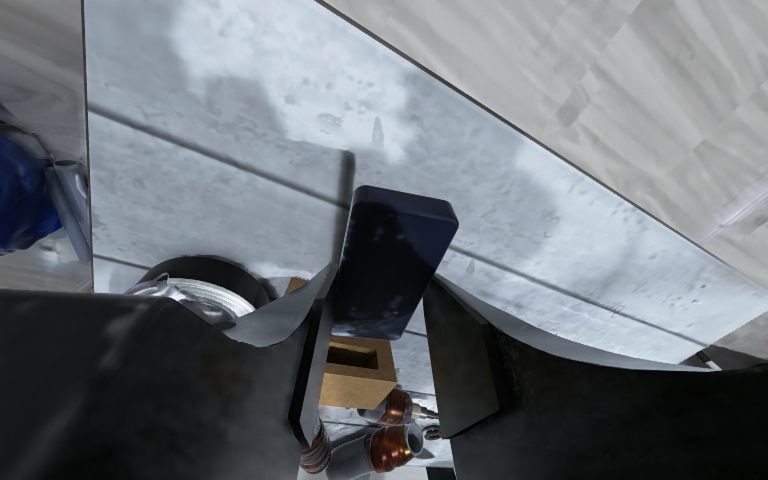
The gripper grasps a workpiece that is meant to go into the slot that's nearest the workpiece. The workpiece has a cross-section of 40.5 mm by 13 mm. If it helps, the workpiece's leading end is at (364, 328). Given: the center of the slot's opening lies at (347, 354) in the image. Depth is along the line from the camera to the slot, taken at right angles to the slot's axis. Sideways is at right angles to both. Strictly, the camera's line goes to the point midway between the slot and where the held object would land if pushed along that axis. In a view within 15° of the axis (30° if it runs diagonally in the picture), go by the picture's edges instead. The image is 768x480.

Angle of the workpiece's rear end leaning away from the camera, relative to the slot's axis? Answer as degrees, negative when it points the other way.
-13
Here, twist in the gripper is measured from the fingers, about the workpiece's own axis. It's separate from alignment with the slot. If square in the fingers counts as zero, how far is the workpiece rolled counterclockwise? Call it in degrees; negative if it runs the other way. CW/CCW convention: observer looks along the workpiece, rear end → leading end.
1
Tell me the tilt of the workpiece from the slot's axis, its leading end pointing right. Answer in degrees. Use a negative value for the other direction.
8
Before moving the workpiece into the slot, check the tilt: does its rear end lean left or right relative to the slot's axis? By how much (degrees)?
left, 8 degrees
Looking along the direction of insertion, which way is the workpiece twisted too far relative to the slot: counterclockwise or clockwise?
clockwise
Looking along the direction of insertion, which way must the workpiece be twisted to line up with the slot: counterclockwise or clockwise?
counterclockwise
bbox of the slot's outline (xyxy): [312, 339, 378, 370]
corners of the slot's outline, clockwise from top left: (314, 339), (376, 349), (378, 370), (312, 360)
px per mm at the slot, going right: 1.7
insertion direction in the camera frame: [-0.45, 0.77, 0.46]
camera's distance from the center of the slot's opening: 18.1 cm
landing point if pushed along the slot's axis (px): (347, 353)
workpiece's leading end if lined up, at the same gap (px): (364, 329)
